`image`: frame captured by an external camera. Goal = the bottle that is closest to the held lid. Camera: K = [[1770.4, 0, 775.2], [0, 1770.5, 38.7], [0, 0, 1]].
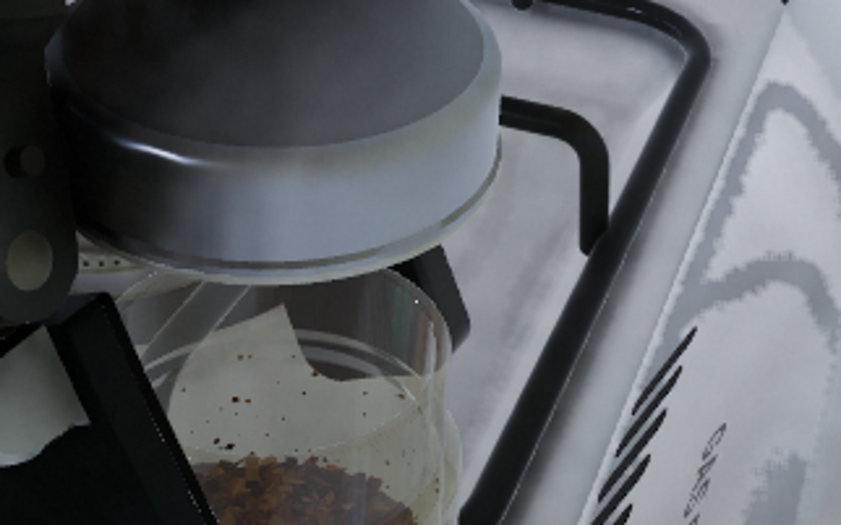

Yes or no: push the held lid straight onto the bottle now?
Yes. It's lined up and straight, so push it straight on.
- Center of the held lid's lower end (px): [278, 154]
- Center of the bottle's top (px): [273, 345]
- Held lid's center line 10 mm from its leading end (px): [279, 71]
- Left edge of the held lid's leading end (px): [40, 155]
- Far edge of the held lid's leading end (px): [280, 44]
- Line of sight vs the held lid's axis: 57 degrees
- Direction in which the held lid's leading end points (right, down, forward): [-0.14, 0.87, 0.47]
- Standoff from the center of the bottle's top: 0.0248 m
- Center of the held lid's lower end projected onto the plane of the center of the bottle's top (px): [274, 345]
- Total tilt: 1 degree
